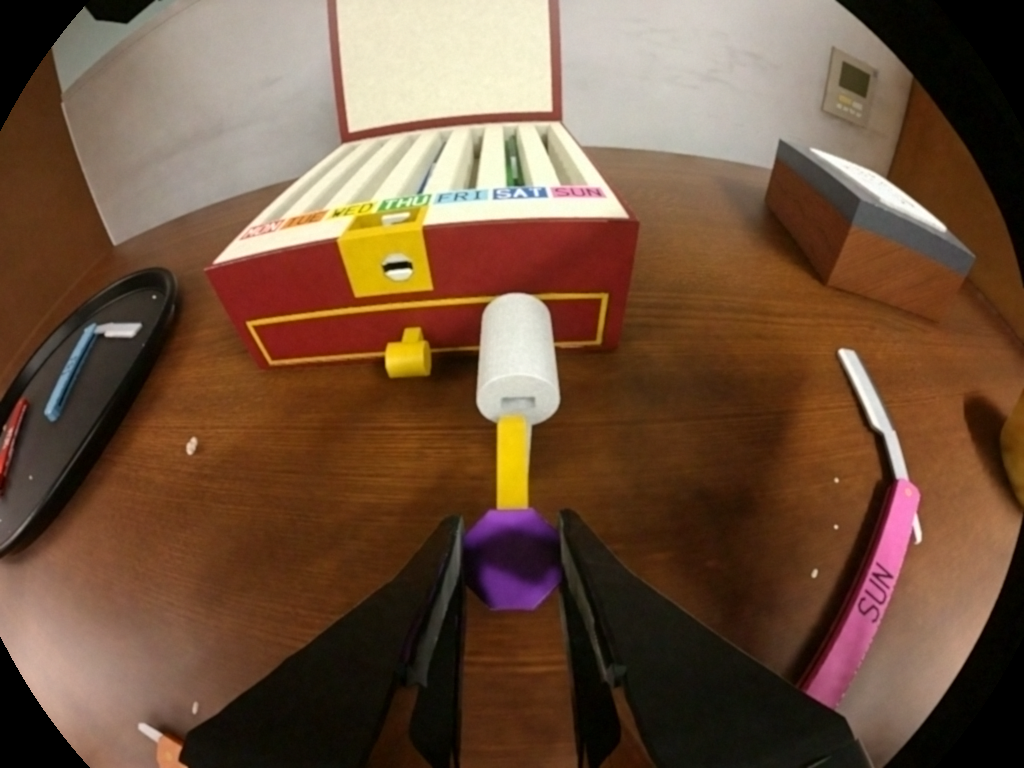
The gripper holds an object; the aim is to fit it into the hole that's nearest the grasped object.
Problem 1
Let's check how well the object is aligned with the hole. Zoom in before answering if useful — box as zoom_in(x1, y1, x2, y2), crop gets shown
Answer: zoom_in(440, 370, 600, 530)
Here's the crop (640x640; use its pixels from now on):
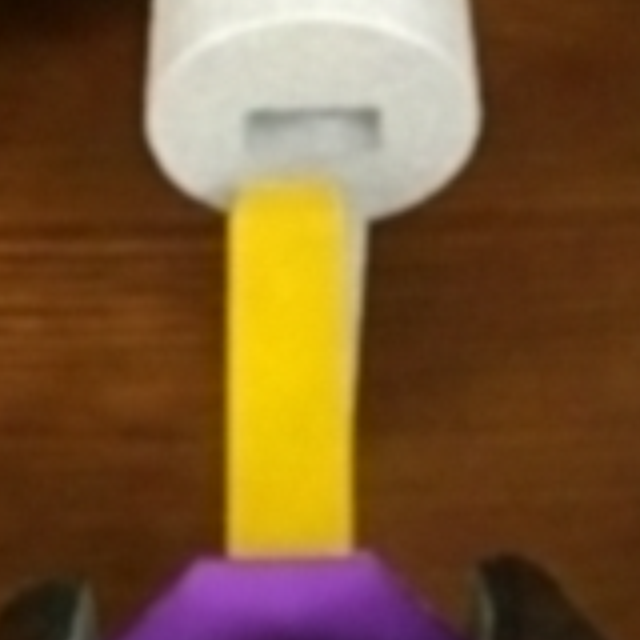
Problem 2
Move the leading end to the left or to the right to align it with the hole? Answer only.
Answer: right
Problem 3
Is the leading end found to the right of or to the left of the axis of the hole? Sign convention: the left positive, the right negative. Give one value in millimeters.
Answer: 1.9
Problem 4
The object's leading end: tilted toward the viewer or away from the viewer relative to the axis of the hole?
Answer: toward
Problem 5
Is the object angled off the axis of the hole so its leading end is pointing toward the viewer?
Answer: yes
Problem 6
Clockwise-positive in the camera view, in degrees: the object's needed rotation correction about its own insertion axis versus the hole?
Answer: 6°
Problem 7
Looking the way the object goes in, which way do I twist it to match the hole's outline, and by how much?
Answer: Clockwise, 6°
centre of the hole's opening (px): [313, 131]
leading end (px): [287, 184]
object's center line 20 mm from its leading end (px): [290, 455]
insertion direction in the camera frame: [-0.01, -0.75, 0.66]
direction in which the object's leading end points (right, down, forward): [-0.01, -0.88, 0.47]
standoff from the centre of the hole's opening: 4.9 mm
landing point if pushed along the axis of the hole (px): [287, 131]
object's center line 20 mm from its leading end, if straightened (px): [290, 430]
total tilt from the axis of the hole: 13 degrees
